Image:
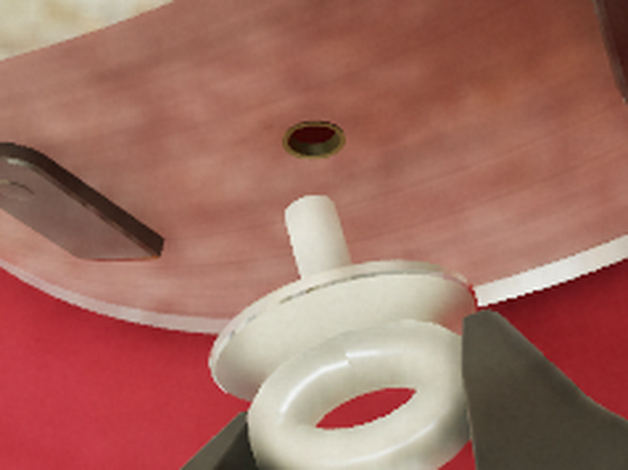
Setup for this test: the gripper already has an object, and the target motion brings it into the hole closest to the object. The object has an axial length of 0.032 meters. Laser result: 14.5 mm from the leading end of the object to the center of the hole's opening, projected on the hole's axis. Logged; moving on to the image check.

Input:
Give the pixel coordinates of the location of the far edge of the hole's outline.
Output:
[314, 156]
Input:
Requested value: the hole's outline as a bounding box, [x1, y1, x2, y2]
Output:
[288, 127, 339, 156]
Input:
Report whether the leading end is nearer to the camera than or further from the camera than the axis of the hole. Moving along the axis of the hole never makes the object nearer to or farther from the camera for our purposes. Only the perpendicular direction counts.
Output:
nearer
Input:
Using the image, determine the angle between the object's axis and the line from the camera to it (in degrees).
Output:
57°
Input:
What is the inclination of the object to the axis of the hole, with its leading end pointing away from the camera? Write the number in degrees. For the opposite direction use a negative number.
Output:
4
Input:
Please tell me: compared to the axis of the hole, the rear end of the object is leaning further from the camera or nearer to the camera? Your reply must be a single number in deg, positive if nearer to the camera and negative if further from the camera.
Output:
4
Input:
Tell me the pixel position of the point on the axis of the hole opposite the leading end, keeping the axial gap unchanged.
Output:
[319, 245]
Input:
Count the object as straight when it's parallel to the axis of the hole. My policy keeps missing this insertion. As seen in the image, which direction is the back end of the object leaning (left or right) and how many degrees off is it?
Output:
Right, 11 degrees
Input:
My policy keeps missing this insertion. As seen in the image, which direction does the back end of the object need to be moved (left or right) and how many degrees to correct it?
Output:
Left, 11 degrees
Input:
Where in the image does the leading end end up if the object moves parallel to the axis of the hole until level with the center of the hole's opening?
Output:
[304, 102]
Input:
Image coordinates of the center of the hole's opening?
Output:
[314, 142]
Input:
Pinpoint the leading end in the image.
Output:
[309, 210]
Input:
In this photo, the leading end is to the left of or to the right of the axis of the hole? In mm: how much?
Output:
left, 0.9 mm
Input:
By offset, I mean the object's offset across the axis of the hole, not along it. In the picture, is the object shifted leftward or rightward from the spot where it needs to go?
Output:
It's shifted leftward.
